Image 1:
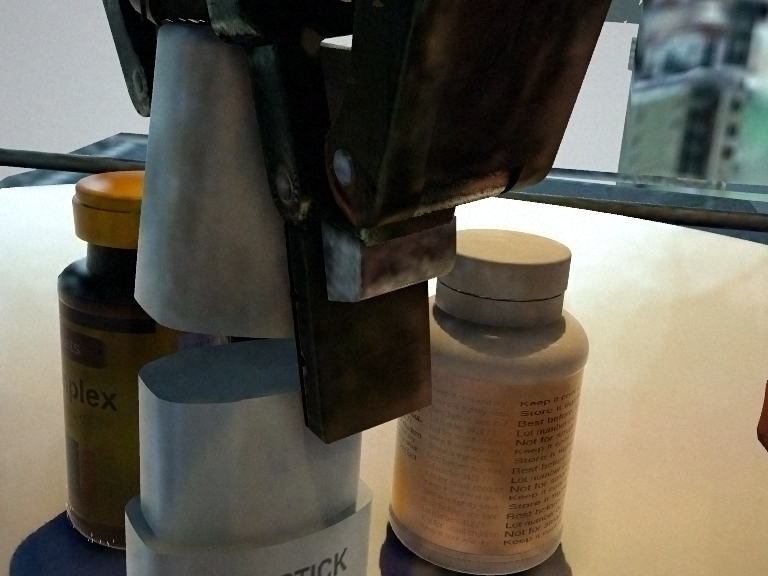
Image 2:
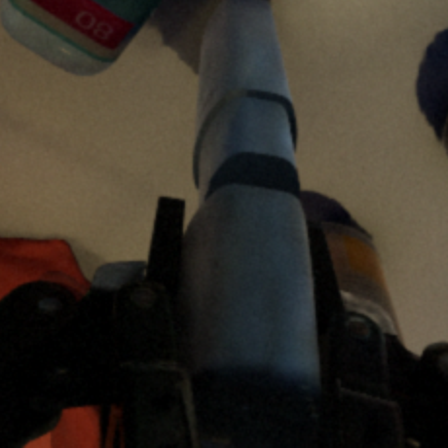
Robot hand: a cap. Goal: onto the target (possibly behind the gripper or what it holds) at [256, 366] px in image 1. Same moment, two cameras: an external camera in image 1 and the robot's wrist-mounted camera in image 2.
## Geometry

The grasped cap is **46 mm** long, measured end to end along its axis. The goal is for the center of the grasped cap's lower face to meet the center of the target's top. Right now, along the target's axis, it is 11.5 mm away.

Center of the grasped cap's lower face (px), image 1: [271, 307]
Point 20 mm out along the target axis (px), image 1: [258, 258]
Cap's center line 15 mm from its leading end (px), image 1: [282, 223]
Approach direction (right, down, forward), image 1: [-0.06, 0.95, 0.30]
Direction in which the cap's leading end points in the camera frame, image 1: [-0.16, 0.95, 0.27]
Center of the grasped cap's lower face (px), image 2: [241, 252]
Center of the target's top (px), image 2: [247, 215]
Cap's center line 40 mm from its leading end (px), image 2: [239, 415]
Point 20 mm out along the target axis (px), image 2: [250, 273]
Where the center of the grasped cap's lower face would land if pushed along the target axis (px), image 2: [240, 220]
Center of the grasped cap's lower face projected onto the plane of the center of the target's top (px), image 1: [270, 368]

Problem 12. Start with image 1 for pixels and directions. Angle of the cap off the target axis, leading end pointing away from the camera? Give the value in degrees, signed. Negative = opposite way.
-1

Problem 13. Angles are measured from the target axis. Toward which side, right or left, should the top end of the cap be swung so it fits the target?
left
